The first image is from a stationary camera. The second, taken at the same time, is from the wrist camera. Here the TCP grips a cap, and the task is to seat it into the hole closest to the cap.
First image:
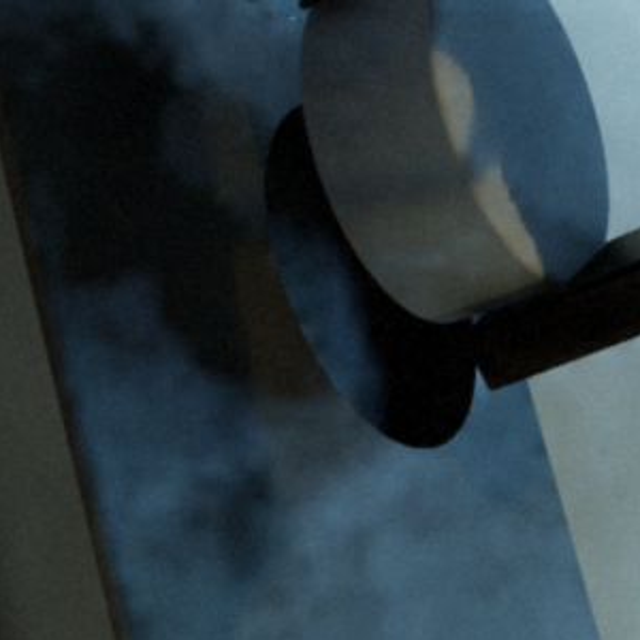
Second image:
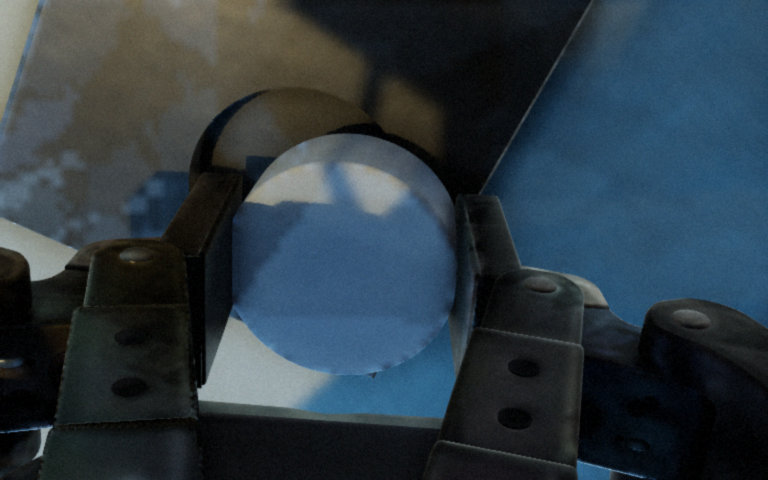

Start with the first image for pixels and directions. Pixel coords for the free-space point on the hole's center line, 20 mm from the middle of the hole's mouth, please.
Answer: (533, 209)

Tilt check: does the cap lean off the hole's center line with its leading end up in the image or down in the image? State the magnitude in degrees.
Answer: up, 4 degrees

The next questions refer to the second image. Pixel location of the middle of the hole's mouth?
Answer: (297, 193)

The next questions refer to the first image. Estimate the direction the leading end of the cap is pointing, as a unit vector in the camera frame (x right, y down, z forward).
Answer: [-0.84, 0.24, 0.49]

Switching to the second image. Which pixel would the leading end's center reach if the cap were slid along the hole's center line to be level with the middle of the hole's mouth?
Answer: (353, 222)

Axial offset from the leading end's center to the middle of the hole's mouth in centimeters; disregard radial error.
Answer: 0.68 cm

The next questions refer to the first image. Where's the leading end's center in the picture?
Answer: (404, 151)

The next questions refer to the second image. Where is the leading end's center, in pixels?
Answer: (351, 238)

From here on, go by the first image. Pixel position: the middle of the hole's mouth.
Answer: (378, 273)

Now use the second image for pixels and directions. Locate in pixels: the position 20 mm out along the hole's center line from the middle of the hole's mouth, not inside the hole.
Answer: (282, 239)

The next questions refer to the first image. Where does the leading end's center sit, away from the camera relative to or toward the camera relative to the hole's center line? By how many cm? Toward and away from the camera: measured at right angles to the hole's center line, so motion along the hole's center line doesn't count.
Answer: away, 0.40 cm

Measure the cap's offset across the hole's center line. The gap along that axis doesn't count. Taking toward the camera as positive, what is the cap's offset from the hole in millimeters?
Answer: -4.0 mm

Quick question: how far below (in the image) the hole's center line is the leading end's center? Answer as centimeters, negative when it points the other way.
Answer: -1.13

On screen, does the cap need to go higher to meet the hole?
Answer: No

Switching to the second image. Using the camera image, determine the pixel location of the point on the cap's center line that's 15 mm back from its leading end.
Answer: (339, 273)

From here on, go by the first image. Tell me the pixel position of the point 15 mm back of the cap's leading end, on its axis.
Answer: (522, 108)

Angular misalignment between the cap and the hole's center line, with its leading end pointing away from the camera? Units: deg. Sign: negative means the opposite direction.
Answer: 1

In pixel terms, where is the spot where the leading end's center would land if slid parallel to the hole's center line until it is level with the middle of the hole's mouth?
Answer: (353, 173)

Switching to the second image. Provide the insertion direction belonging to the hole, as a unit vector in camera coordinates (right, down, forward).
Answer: [0.04, -0.43, 0.90]

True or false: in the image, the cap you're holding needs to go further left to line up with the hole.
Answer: True

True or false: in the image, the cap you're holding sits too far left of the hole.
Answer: False

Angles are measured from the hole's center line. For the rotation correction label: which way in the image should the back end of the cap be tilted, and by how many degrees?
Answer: Right, 4°

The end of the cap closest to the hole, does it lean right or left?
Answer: It leans right.
